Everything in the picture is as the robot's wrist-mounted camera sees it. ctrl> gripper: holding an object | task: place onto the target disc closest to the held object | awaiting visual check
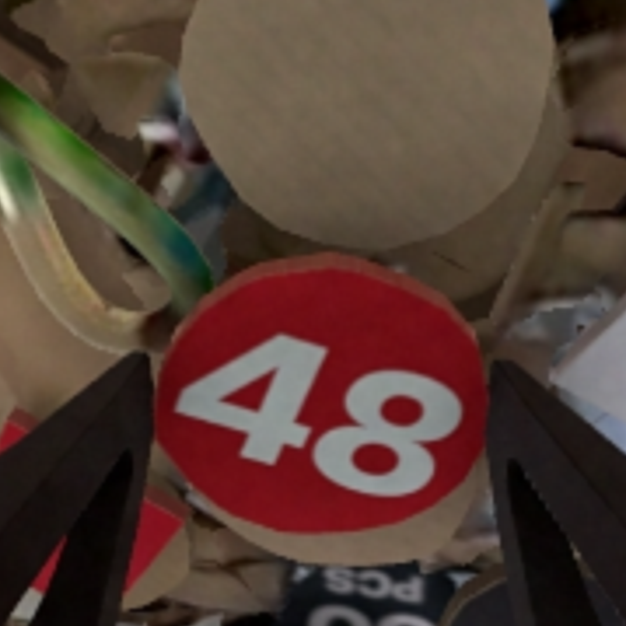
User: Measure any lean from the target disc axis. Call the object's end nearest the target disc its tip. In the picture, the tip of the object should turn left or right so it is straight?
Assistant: right

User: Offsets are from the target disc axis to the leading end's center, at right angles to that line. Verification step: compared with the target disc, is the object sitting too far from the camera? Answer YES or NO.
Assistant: NO

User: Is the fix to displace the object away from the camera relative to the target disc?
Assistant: Yes

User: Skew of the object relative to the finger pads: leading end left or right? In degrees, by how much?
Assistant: Hard to tell from this view: probably between 34° left and 4° right. A closer look or another angle would help.

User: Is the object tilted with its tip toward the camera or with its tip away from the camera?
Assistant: It's tilted 2° with its tip away from the camera.

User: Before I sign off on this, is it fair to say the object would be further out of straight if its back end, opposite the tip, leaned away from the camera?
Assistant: No

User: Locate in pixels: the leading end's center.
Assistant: (318, 399)

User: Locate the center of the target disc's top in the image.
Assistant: (322, 460)

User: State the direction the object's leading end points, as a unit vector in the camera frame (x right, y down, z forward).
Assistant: [0.03, -0.44, 0.90]

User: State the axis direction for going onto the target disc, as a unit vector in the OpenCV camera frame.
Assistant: [0.19, -0.44, 0.88]

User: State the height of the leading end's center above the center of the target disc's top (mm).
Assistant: 7.9

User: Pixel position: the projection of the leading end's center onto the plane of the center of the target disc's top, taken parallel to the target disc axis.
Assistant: (325, 368)
